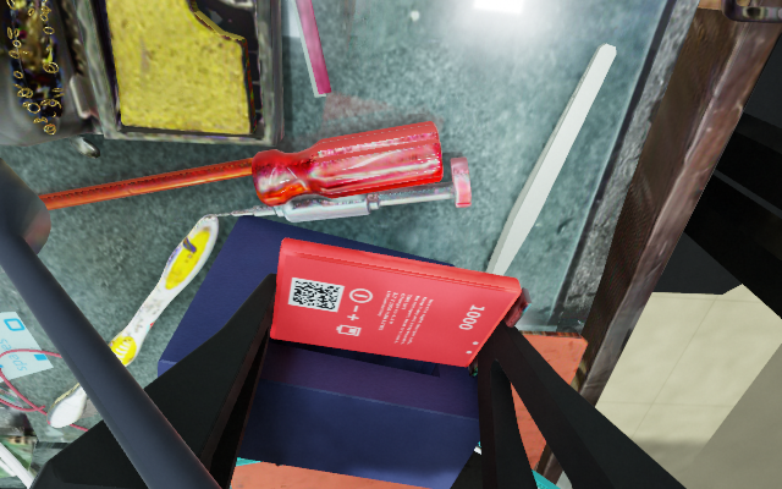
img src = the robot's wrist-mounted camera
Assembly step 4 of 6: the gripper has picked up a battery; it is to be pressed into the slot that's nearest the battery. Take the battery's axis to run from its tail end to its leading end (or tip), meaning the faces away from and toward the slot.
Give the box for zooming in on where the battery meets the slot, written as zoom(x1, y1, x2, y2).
zoom(90, 19, 560, 489)
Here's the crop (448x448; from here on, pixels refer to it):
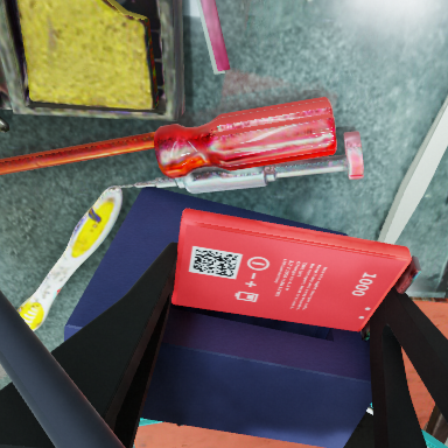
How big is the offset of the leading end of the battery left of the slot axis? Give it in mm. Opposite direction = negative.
-12.7
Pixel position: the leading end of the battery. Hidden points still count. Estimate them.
(272, 315)
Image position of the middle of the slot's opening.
(235, 310)
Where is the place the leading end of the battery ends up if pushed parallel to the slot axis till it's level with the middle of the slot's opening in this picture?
(271, 317)
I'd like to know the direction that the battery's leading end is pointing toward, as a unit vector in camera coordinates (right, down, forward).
[-0.24, 0.69, 0.69]
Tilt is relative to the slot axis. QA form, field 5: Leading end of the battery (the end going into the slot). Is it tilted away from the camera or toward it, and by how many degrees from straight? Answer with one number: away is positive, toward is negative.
13°
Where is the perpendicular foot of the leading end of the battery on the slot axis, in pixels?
(236, 308)
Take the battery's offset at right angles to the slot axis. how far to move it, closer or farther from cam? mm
closer, 2.6 mm
